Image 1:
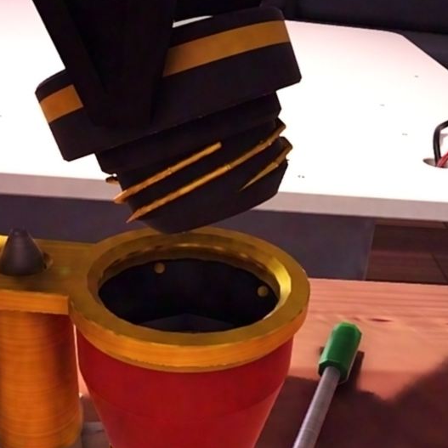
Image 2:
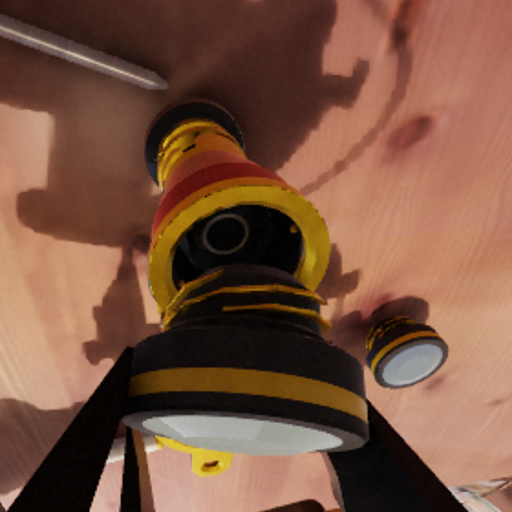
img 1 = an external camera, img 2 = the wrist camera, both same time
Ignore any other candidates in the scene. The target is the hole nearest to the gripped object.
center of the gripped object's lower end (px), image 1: (219, 211)
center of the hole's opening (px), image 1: (191, 276)
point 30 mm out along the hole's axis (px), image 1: (195, 148)
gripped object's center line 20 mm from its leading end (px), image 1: (186, 122)
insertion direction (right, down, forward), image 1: [-0.11, 0.86, 0.49]
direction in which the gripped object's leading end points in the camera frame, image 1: [0.31, 0.91, 0.27]
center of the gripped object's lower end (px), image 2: (248, 290)
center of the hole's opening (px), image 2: (241, 271)
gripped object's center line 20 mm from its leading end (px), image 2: (243, 367)
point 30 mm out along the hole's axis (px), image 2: (271, 346)
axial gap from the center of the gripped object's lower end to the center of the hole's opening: 15.4 mm
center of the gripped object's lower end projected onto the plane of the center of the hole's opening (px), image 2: (235, 256)
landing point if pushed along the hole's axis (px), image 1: (216, 272)

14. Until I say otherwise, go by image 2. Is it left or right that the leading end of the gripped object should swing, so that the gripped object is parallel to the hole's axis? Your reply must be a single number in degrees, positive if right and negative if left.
-22

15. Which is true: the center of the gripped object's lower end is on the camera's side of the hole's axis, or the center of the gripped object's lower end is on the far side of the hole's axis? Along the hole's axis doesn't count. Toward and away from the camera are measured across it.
camera's side

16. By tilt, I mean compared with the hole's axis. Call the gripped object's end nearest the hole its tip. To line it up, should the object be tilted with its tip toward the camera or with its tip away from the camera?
Tilt it 18° with its tip away from the camera.

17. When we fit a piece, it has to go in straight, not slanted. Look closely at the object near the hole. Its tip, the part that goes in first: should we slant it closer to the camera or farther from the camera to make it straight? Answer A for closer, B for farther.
B

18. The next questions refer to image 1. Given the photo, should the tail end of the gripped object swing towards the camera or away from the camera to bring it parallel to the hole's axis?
towards

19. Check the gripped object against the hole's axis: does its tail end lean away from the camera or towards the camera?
away

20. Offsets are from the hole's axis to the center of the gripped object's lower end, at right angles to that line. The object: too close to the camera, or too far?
Too far
